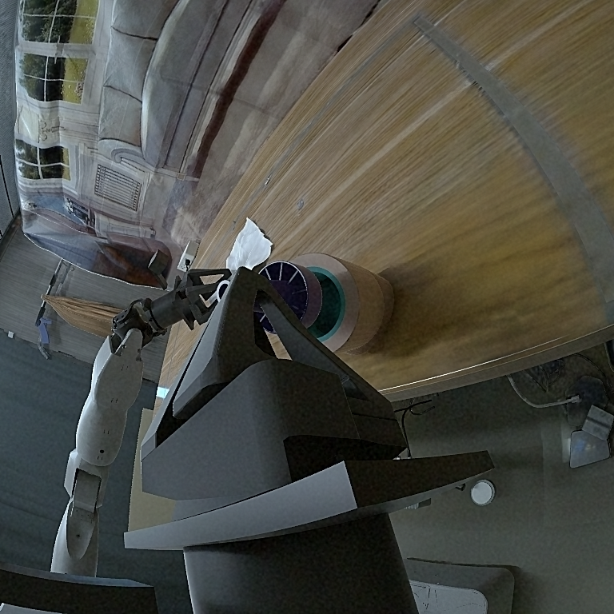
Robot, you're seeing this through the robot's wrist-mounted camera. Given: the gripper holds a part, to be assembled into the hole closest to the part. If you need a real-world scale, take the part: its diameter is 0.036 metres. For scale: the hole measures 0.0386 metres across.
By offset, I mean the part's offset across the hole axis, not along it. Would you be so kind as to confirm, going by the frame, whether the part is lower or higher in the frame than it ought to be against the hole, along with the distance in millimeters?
Higher, 2.8 mm
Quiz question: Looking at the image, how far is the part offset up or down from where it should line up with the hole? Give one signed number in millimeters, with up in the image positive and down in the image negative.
+2.8 mm
